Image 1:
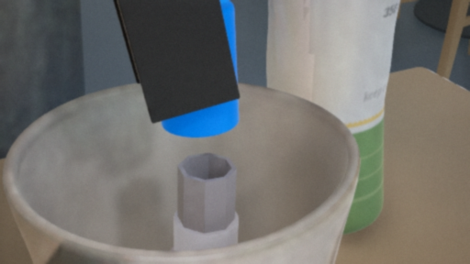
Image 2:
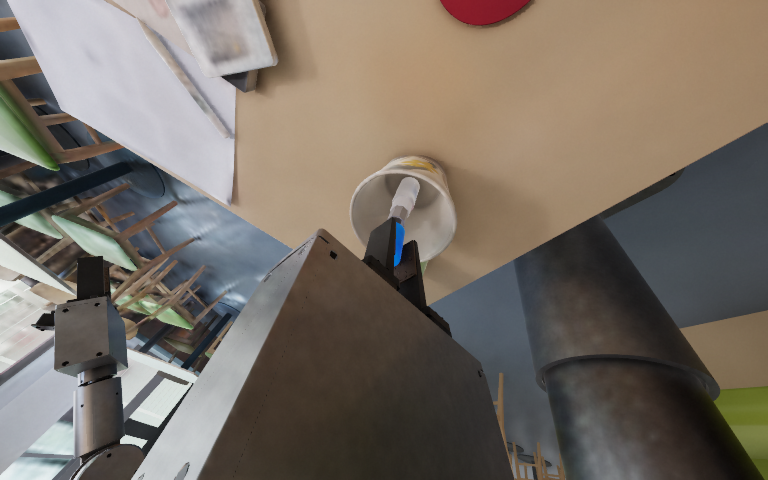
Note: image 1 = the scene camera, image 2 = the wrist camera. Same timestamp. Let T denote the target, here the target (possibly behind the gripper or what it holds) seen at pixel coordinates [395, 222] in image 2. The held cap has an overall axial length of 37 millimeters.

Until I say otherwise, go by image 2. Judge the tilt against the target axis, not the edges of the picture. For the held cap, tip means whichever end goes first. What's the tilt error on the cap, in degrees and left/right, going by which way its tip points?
5° left
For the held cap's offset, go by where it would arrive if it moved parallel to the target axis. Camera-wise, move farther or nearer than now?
Farther
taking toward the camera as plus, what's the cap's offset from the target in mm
+3.2 mm
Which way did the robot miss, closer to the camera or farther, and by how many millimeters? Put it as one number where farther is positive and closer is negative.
-3.2 mm
